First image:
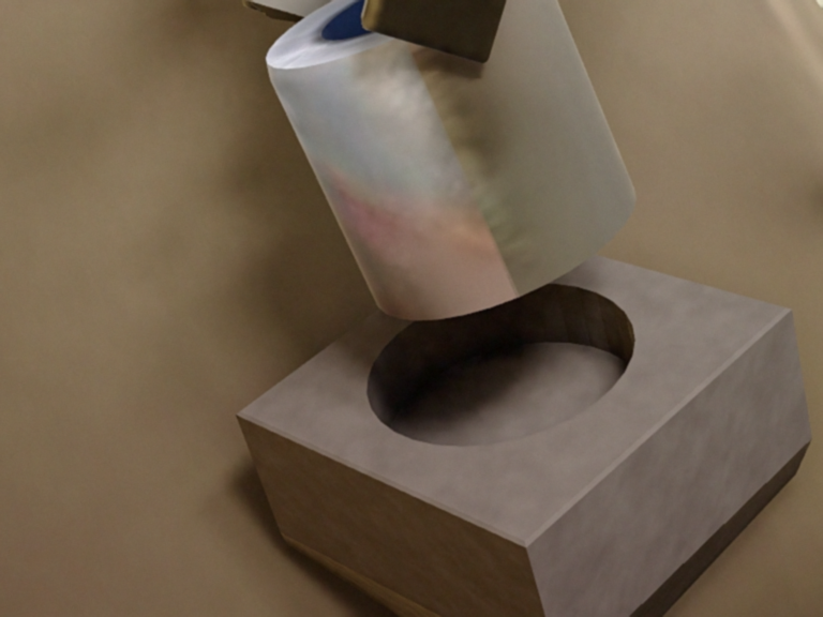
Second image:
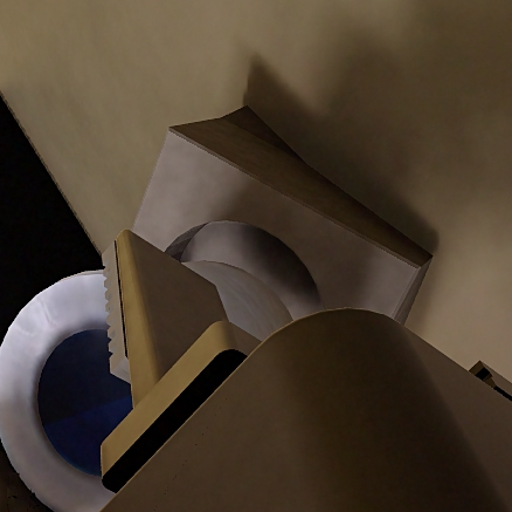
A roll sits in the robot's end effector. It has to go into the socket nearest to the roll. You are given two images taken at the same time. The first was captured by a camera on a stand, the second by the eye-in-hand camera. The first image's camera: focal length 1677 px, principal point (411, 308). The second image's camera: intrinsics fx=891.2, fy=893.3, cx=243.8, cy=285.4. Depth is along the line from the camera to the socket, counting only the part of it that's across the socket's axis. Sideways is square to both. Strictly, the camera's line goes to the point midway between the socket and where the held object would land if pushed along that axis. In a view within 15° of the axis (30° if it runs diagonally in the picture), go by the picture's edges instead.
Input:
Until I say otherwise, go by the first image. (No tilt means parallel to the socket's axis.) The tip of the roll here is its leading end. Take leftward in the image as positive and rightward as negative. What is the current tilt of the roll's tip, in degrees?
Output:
-8.5°

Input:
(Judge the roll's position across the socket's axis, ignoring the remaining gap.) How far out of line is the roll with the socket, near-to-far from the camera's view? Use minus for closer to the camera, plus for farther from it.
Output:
+1.2 mm

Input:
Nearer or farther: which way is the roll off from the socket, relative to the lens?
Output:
Farther

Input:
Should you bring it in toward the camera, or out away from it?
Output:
In toward the camera

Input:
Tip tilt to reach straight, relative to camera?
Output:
7.9° away from the camera.

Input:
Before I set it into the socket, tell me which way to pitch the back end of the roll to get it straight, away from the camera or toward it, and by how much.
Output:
Toward the camera by 7.9°

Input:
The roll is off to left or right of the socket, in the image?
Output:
Right

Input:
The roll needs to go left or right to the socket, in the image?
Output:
Left

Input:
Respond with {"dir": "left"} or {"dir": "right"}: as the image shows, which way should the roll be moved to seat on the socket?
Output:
{"dir": "left"}
